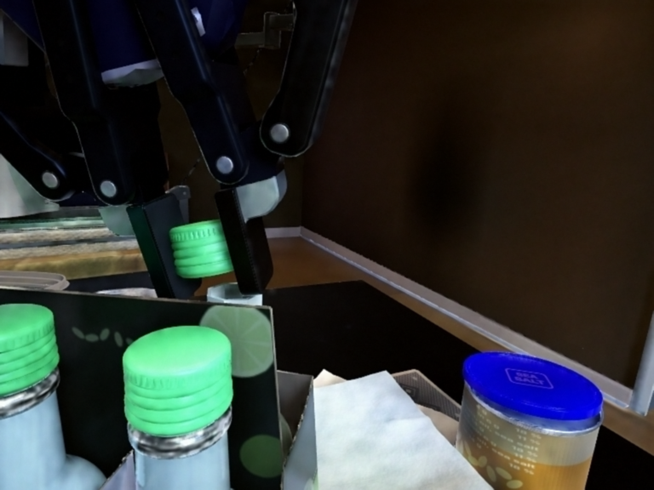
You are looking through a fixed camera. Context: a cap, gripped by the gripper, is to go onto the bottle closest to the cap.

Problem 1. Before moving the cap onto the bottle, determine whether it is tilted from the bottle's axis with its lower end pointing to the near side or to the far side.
Near side
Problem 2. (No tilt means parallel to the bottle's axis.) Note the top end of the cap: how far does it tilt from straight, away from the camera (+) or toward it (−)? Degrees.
8°
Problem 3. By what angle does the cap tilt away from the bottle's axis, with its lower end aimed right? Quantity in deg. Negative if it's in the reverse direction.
10
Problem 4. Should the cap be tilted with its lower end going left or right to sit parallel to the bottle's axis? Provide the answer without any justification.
Left
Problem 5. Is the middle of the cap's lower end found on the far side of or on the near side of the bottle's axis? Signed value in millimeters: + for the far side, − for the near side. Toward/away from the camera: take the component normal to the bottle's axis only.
-0.2
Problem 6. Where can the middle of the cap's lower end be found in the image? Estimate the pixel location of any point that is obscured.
[215, 269]
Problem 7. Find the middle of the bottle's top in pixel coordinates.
[234, 291]
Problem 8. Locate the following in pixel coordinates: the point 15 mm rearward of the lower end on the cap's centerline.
[207, 228]
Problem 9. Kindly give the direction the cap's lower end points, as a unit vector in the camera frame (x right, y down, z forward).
[0.15, 0.98, 0.14]
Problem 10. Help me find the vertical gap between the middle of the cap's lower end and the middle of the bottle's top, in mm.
8.4 mm
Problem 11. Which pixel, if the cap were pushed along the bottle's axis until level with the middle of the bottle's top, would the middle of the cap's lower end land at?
[215, 291]
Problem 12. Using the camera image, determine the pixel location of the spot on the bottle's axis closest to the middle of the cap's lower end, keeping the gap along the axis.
[234, 269]
